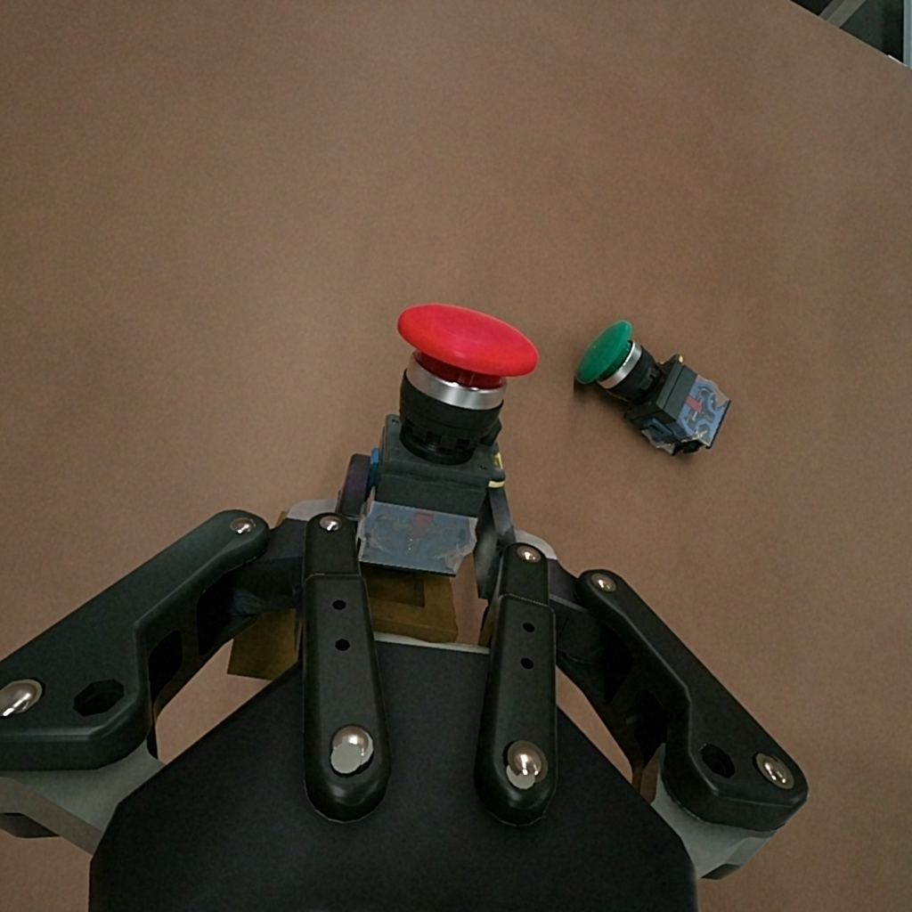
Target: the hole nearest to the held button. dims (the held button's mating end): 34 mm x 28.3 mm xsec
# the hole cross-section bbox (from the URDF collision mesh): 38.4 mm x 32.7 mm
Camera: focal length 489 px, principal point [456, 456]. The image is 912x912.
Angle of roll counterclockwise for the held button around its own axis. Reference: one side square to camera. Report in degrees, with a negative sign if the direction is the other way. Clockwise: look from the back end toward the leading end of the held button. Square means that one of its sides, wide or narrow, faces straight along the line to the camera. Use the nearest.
+12.3
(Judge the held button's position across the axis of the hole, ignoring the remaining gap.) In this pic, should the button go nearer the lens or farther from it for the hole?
Nearer
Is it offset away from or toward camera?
Away
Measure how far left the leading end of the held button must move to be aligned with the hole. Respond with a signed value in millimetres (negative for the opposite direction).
+9.6
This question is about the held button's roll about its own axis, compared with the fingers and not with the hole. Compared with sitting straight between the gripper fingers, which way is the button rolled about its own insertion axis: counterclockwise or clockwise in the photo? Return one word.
counterclockwise
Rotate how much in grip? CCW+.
-3.8°
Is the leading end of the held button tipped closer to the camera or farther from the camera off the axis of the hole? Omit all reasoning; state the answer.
Farther
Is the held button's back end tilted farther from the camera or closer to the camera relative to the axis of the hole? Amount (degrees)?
Closer, 10.1°
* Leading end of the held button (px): [405, 543]
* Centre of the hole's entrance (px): [369, 566]
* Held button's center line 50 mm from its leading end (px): [444, 418]
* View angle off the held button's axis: 49.3°
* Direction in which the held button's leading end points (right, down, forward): [-0.28, 0.83, 0.49]
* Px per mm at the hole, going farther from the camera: 1.7
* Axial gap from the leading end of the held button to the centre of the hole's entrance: 9.9 mm
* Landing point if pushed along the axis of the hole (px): [398, 567]
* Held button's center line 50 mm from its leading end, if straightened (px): [448, 409]
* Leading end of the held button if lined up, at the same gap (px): [376, 542]
